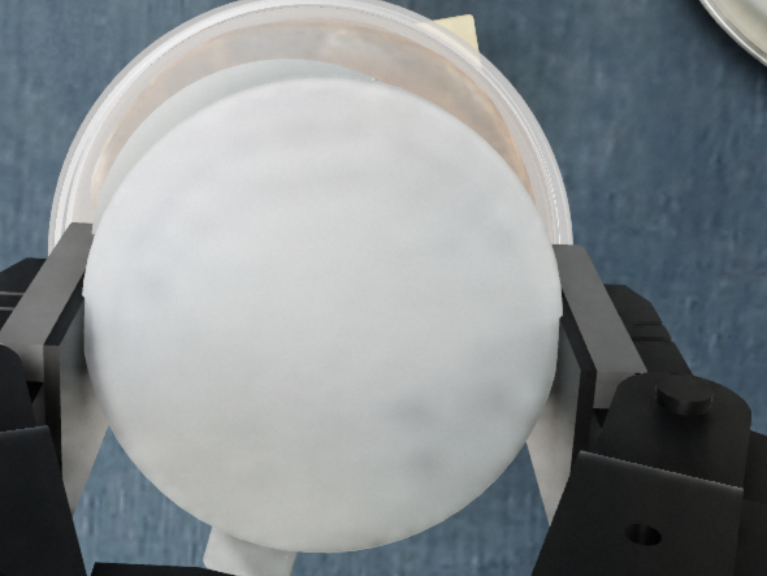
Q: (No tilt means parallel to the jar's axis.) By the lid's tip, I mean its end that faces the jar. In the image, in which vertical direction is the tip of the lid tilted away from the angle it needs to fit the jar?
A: Up
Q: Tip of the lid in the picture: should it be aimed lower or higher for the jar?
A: lower
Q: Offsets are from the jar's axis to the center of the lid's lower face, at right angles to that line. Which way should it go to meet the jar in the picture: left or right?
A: Left
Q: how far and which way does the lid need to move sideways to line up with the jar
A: 4.2 mm left
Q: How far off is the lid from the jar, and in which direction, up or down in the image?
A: 3.8 mm down
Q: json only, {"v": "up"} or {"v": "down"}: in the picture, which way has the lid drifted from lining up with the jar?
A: {"v": "down"}
